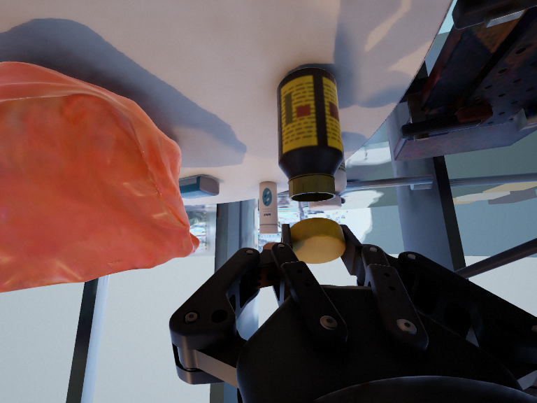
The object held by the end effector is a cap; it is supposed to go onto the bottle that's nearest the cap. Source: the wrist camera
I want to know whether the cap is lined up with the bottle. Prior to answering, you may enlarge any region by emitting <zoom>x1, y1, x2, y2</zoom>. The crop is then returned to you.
<zoom>270, 170, 370, 270</zoom>
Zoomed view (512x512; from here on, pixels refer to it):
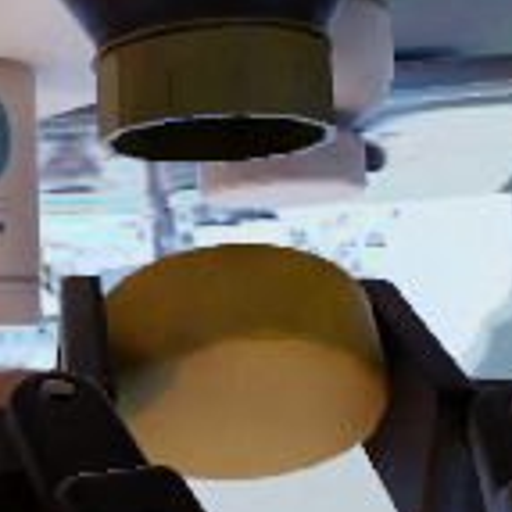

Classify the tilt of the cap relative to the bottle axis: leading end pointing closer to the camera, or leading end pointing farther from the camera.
Farther

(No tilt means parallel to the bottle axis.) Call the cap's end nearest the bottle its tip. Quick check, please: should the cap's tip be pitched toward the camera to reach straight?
Yes

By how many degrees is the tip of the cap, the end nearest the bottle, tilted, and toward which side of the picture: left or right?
4° to the left

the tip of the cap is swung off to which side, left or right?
left

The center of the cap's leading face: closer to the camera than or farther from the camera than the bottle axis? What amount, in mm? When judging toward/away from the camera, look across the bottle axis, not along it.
Unclear from this view: probably between 1 mm closer and 10 mm farther. I'd look again from closer, or from another side.

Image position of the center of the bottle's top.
[215, 142]

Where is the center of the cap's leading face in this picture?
[226, 322]

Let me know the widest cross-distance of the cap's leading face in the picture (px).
280 px

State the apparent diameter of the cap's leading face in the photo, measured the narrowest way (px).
155 px

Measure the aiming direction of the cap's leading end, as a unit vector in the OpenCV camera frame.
[0.04, -0.73, 0.68]

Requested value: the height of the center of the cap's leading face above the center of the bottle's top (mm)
27 mm

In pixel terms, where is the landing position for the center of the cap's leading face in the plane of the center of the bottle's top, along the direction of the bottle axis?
[216, 147]

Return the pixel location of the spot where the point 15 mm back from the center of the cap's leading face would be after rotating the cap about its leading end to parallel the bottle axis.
[232, 423]
